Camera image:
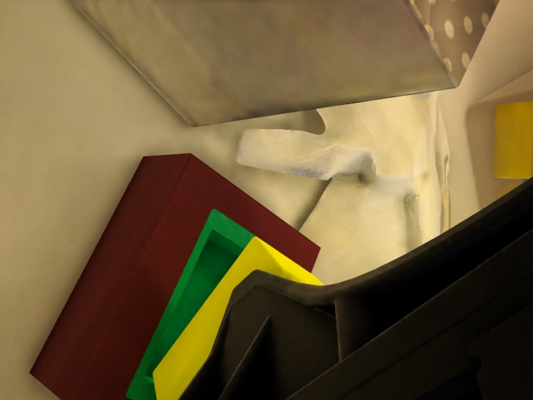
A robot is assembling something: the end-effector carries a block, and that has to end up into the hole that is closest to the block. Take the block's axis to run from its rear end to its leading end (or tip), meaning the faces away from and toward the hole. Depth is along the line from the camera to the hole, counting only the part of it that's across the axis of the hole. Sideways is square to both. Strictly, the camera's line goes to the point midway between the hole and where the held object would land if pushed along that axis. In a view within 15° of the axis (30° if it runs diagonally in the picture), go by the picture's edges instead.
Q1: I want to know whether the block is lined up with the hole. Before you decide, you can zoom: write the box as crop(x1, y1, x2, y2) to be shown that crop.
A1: crop(30, 70, 360, 400)
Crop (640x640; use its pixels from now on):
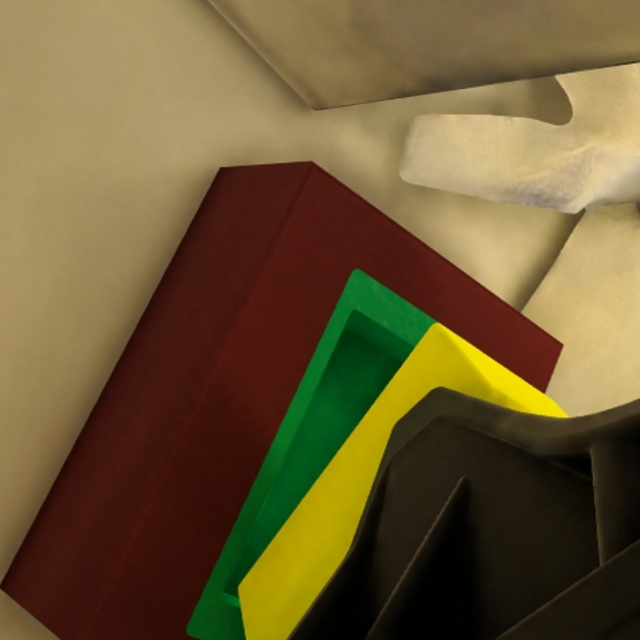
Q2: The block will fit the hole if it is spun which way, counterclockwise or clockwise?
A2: counterclockwise
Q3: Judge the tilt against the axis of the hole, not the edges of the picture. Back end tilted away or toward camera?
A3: toward
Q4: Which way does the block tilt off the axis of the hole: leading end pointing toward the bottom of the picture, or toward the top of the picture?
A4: up
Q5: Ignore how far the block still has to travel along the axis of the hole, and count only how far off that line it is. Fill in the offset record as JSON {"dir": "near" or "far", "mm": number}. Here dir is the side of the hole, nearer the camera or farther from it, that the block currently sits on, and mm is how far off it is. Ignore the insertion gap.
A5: {"dir": "near", "mm": 6.0}
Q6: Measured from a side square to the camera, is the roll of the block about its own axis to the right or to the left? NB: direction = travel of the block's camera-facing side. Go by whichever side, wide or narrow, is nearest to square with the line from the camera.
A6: left
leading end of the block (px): [398, 491]
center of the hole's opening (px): [346, 475]
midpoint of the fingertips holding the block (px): [495, 448]
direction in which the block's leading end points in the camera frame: [-0.29, -0.26, 0.92]
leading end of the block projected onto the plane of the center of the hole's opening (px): [323, 466]
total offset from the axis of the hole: 6.0 mm
